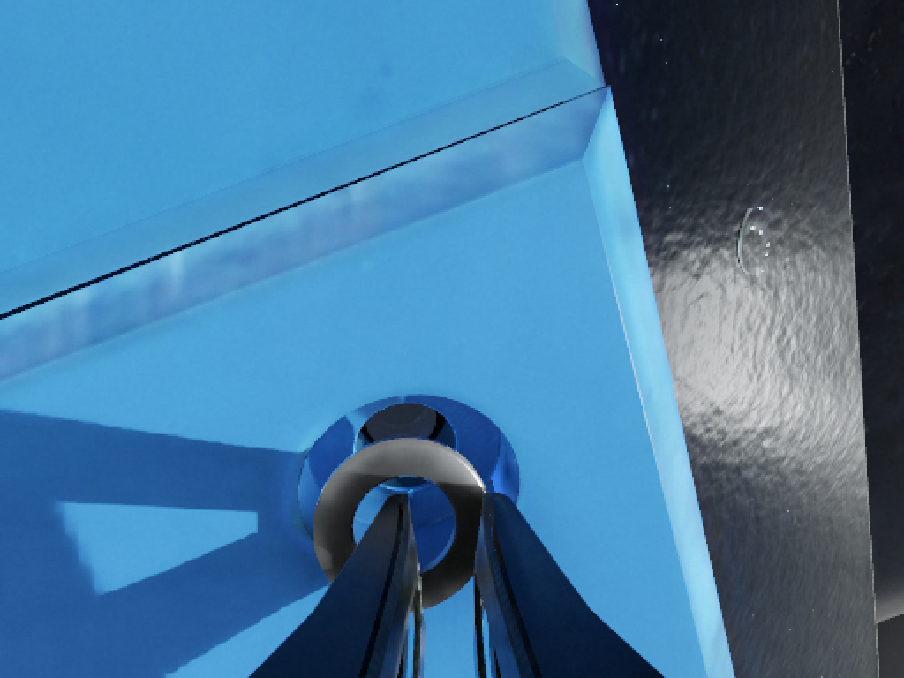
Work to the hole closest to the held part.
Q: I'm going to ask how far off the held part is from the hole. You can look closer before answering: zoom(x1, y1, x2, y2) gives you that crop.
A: zoom(120, 178, 620, 678)
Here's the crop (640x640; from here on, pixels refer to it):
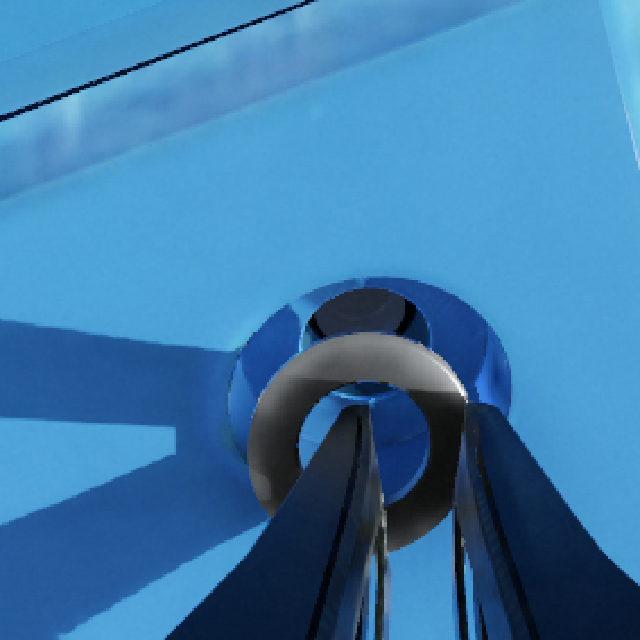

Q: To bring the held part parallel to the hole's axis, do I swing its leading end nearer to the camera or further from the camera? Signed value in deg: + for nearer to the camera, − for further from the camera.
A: 17.2
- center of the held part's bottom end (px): (363, 440)
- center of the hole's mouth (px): (373, 404)
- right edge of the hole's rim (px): (511, 386)
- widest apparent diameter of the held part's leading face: 229 px
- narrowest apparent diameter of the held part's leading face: 214 px
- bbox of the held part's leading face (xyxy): [248, 329, 472, 549]
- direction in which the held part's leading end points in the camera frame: [-0.16, -0.07, 0.99]
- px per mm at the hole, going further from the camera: 5.8
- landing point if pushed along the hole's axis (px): (360, 406)
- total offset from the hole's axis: 2 mm
